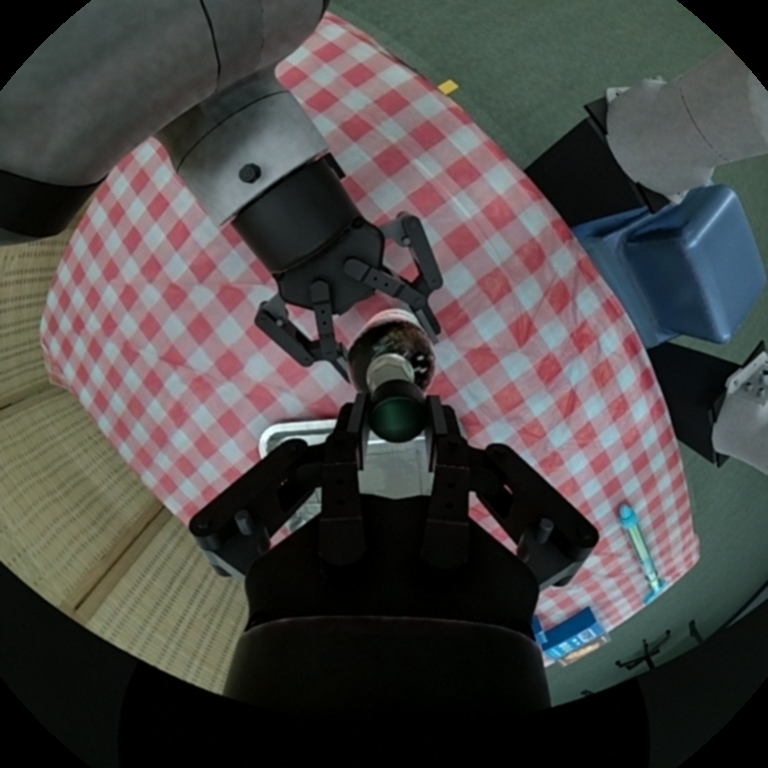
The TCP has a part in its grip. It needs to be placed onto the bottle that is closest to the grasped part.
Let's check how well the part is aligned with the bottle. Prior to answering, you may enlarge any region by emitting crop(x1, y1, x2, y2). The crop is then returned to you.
crop(330, 340, 440, 450)
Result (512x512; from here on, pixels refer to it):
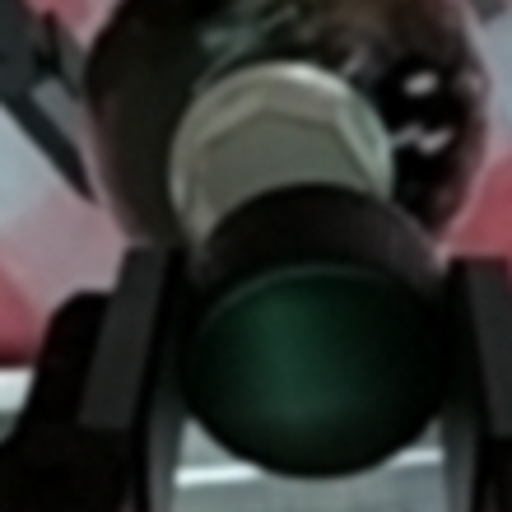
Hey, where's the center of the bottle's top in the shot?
[278, 206]
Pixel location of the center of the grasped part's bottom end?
[316, 295]
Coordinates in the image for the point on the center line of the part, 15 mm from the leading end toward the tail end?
[314, 366]
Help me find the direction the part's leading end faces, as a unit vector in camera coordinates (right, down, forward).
[0.05, -0.46, 0.89]
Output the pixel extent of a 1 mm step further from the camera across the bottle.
8.0
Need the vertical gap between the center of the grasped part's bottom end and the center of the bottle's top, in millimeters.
10.5 mm
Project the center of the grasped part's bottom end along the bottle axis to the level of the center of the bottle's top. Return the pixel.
[316, 266]
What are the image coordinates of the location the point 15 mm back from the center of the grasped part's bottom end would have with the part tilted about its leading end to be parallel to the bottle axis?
[316, 343]
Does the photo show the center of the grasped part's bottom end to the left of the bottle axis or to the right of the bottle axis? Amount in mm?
Right, 4.8 mm
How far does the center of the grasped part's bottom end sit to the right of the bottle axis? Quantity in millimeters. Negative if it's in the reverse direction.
4.8
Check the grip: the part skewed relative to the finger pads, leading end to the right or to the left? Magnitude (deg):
0°
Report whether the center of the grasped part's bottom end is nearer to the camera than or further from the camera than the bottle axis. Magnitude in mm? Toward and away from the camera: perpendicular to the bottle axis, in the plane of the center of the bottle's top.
Further, 7.5 mm
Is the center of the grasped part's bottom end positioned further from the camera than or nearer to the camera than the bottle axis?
Further
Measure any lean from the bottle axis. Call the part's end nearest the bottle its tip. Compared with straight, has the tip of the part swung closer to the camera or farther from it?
closer
